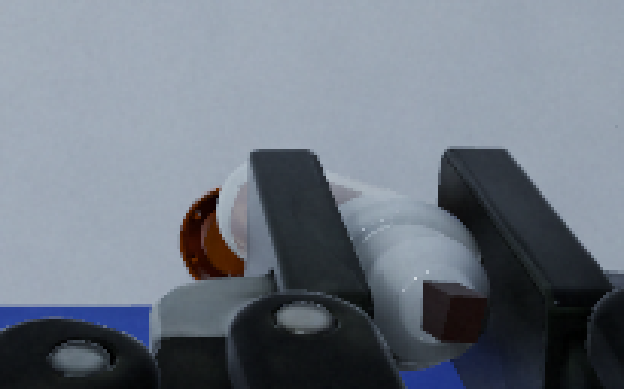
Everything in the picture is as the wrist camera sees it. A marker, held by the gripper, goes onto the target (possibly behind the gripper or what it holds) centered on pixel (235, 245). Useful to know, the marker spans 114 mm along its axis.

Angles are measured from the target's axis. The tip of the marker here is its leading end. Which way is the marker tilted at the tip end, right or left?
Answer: Left
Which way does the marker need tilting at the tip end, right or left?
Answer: Right
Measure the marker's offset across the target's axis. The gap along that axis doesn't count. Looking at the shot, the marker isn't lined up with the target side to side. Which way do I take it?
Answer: Left
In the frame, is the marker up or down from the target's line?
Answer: It's up from the line in the frame.
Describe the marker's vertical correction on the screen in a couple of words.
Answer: Move it down
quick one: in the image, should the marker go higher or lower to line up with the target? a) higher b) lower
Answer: b
